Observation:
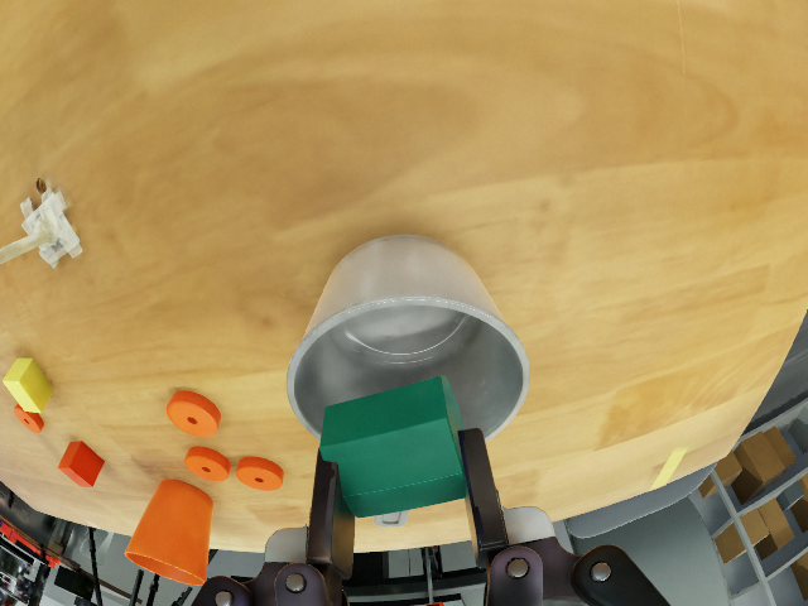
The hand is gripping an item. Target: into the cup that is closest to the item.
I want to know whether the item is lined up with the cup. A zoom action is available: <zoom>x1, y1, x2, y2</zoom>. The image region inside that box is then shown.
<zoom>210, 126, 690, 606</zoom>
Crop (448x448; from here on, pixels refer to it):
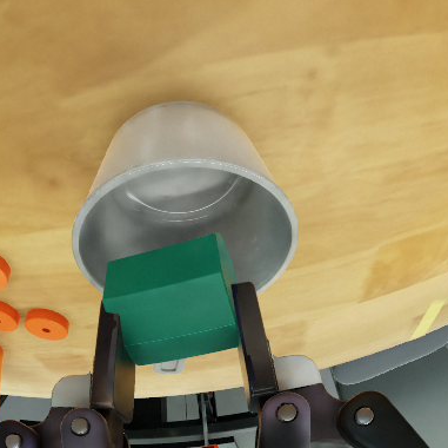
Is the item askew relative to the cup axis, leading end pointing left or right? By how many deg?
0°
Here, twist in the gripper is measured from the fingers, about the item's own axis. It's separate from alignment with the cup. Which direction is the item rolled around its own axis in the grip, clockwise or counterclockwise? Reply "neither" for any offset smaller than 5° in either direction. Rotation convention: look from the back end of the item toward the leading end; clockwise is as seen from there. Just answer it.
Counterclockwise
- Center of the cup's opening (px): [186, 256]
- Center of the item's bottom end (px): [177, 259]
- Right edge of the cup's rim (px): [290, 247]
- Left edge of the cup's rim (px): [81, 260]
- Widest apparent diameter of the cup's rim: 213 px
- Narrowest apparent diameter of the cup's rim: 144 px
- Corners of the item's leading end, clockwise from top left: [121, 256], [219, 229], [232, 260], [142, 284]
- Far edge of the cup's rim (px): [189, 313]
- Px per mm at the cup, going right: 2.7
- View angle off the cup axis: 49°
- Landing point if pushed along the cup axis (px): [177, 257]
